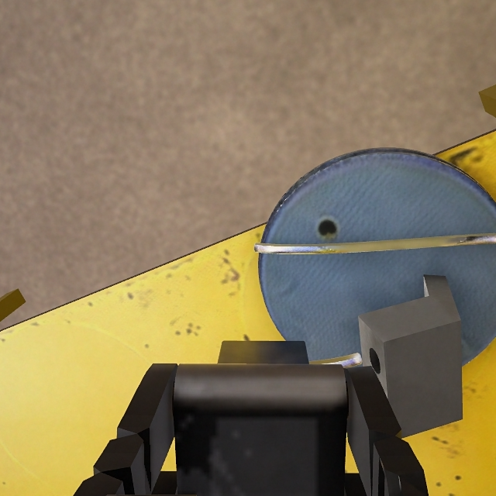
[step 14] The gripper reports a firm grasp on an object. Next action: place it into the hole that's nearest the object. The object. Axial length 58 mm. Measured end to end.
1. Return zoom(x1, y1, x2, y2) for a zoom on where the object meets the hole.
zoom(300, 290, 400, 390)
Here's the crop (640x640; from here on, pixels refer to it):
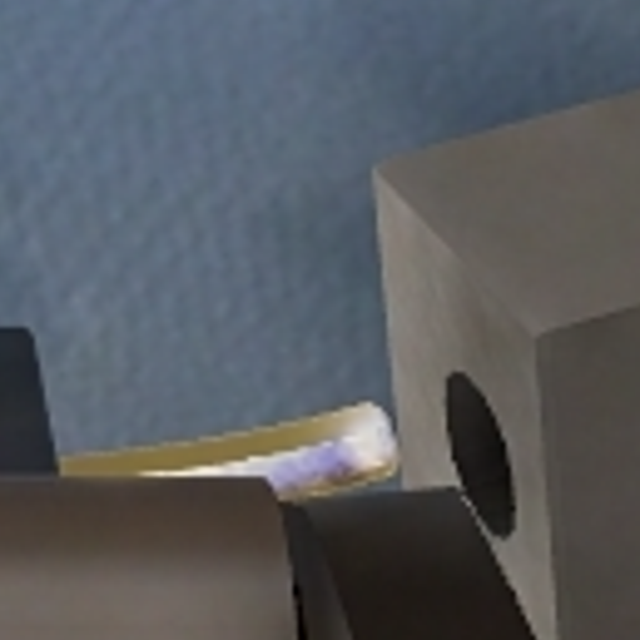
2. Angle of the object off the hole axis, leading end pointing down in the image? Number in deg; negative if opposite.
8
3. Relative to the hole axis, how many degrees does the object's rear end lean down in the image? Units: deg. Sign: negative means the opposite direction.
-8
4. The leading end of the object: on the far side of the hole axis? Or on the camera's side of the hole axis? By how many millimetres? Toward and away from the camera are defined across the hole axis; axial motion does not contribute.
2.2 mm to the camera's side
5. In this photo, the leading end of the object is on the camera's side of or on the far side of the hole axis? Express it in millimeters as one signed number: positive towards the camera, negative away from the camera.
2.2
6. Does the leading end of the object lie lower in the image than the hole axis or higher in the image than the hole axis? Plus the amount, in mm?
1.8 mm higher
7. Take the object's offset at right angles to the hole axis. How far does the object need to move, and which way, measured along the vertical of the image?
1.8 mm toward the bottom
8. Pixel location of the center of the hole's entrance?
(479, 455)
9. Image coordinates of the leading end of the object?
(393, 438)
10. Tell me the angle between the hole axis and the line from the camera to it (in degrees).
71
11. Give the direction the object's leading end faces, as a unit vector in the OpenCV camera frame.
[0.99, -0.10, 0.13]
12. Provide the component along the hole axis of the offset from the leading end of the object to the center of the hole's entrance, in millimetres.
4.4
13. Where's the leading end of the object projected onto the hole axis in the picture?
(391, 480)
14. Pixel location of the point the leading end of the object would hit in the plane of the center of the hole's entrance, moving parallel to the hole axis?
(482, 413)
